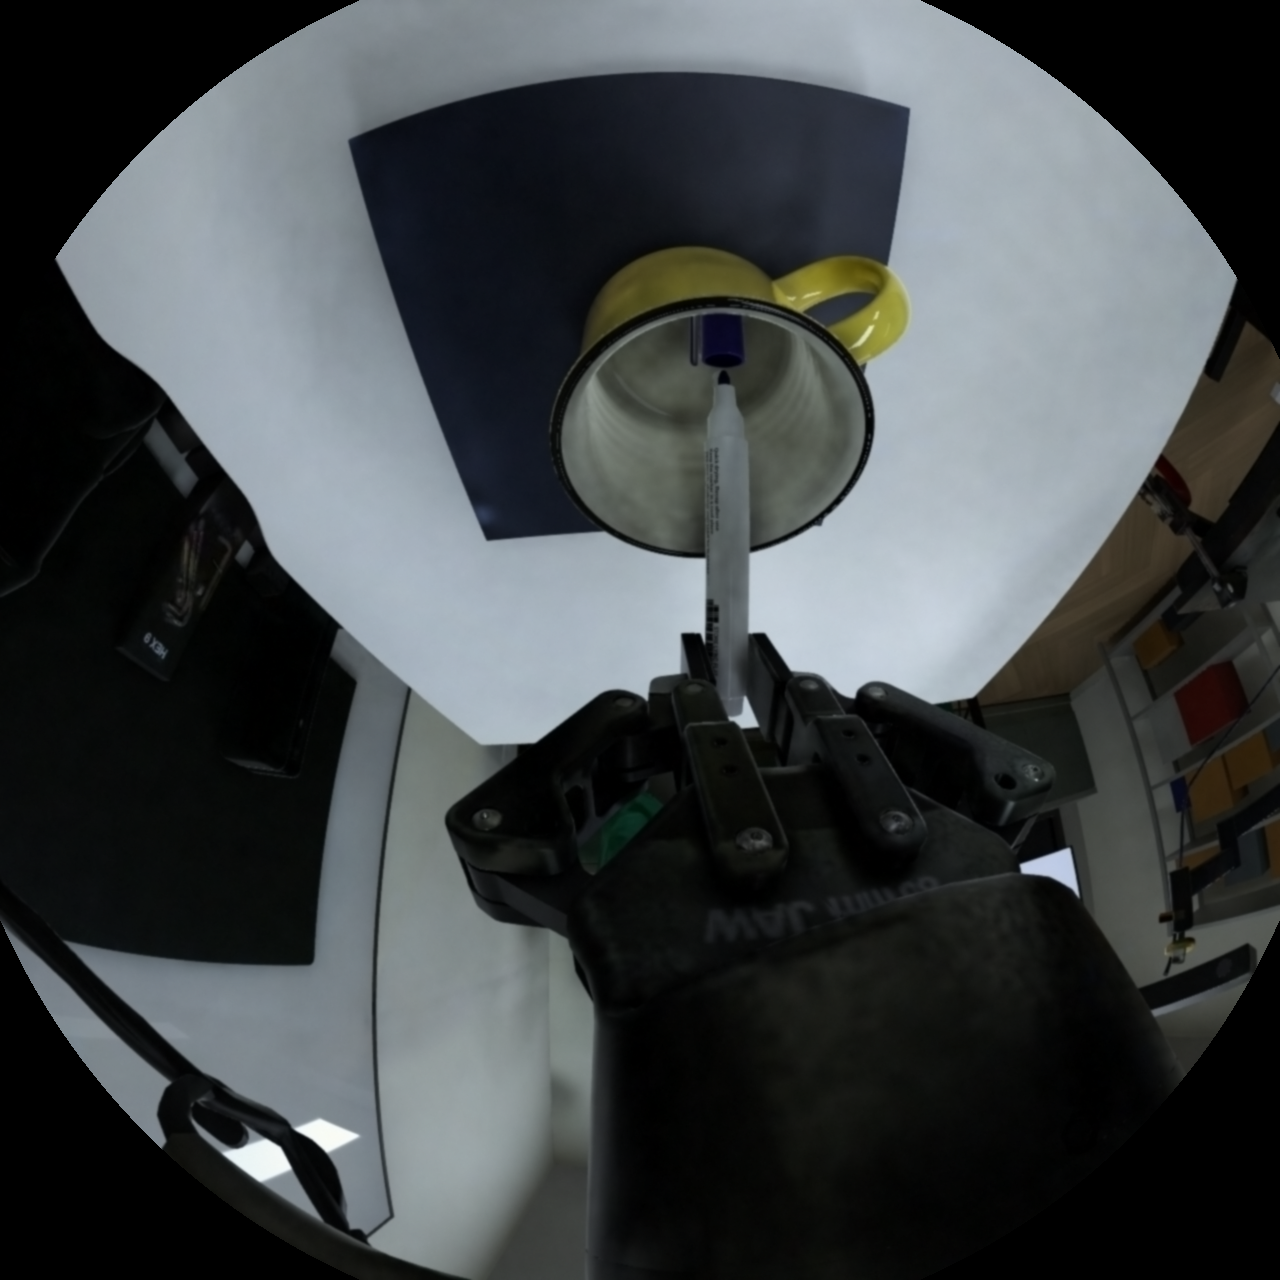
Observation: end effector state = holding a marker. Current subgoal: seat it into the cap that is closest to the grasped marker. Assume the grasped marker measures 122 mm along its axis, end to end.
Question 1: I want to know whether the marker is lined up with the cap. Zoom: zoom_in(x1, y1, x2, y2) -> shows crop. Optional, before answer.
zoom_in(680, 330, 780, 430)
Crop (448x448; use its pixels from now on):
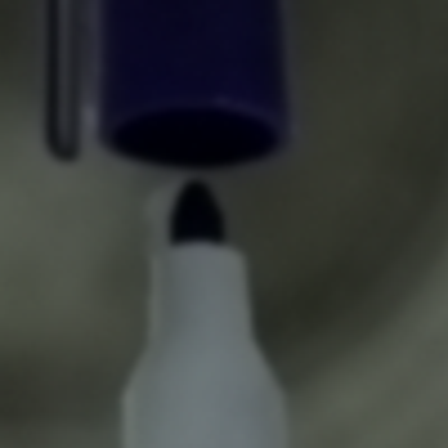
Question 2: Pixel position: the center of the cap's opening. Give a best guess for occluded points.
(194, 138)
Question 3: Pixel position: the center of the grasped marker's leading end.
(194, 180)
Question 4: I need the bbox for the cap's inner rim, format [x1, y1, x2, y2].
[111, 106, 278, 167]
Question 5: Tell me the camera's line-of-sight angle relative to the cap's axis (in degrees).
67°
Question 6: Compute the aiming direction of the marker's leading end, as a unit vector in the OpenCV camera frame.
[0.01, -1.00, -0.10]
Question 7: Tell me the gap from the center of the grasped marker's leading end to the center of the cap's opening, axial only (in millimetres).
3 mm
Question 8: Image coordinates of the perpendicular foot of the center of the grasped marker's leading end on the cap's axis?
(196, 171)
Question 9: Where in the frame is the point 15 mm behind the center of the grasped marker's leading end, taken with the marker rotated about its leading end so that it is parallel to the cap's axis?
(199, 351)
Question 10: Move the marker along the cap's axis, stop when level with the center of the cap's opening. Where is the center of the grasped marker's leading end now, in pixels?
(193, 146)
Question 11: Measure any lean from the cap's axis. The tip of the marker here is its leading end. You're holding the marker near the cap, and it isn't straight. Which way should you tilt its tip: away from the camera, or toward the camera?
toward
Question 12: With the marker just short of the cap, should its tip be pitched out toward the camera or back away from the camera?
Out toward the camera
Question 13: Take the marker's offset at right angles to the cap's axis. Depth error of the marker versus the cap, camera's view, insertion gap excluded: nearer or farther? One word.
farther
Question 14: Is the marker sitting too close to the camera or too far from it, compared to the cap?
Too far
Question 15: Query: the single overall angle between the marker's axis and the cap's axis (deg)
5°
